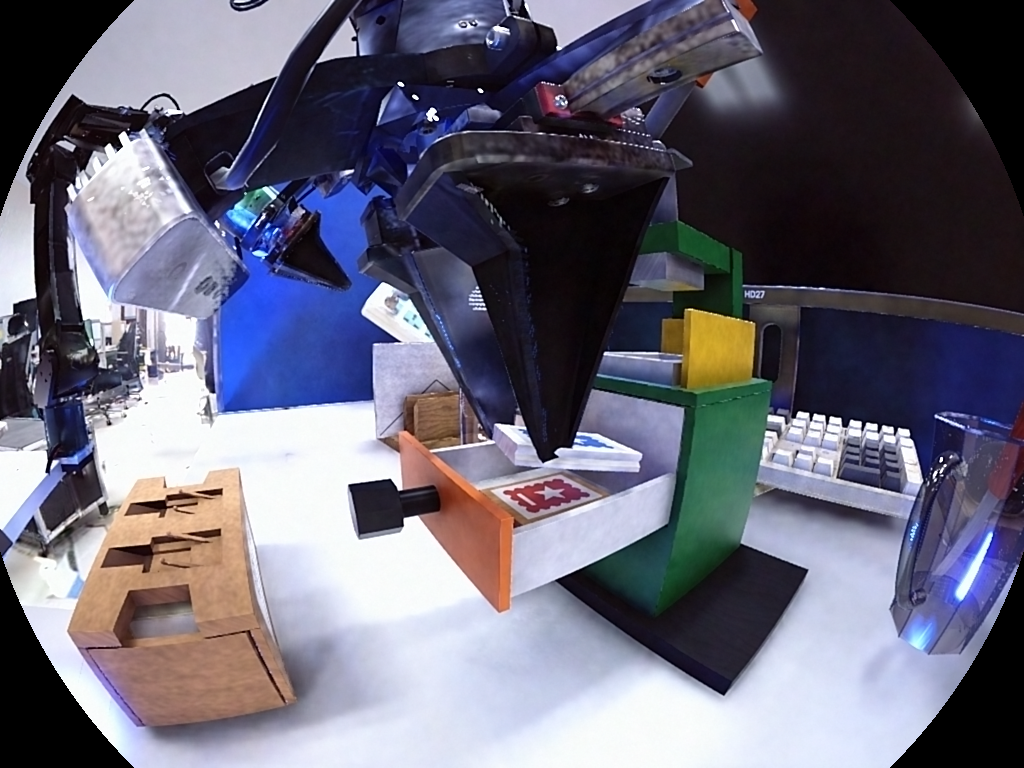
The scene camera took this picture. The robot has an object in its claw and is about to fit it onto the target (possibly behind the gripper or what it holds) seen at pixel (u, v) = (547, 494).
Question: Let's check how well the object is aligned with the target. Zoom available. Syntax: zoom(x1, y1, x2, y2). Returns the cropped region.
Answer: zoom(460, 380, 730, 650)
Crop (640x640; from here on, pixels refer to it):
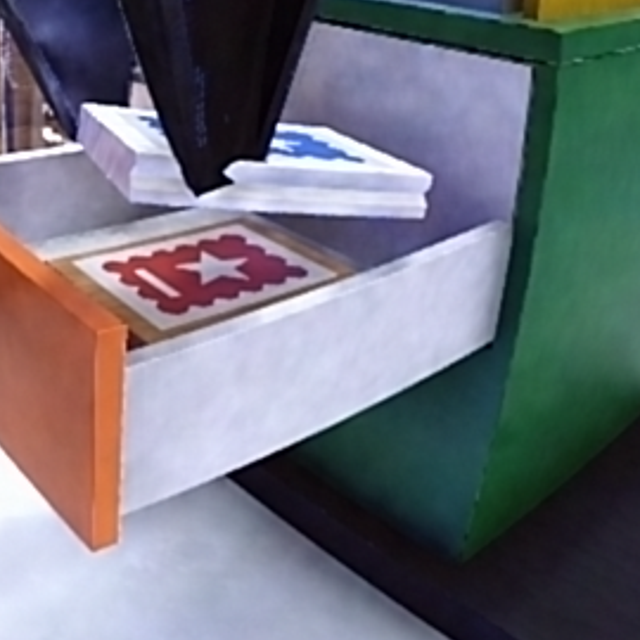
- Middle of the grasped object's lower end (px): [241, 180]
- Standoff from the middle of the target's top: 19.5 mm
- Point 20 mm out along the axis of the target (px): [213, 151]
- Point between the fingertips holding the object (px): [168, 160]
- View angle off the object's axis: 78 degrees
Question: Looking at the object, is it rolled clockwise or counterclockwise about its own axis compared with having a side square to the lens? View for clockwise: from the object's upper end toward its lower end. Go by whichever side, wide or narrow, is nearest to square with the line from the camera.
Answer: Counterclockwise
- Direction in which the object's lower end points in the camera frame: [-0.15, 0.99, 0.04]
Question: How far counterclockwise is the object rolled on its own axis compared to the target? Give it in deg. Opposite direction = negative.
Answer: -17
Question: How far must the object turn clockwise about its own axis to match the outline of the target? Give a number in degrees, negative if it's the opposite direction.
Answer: -17
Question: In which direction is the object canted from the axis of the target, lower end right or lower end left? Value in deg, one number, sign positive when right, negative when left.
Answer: -6
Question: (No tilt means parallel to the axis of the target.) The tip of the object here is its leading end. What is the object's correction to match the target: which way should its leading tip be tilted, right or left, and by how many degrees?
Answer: Right, 6 degrees
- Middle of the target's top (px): [206, 270]
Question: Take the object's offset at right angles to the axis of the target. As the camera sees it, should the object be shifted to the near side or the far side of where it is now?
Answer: the far side
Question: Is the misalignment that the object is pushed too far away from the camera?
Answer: No
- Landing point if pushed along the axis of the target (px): [232, 304]
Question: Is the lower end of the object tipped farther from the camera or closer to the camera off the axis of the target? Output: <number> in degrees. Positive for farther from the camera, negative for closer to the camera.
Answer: -7
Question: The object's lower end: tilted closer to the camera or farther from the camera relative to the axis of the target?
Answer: Closer
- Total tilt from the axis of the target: 9 degrees
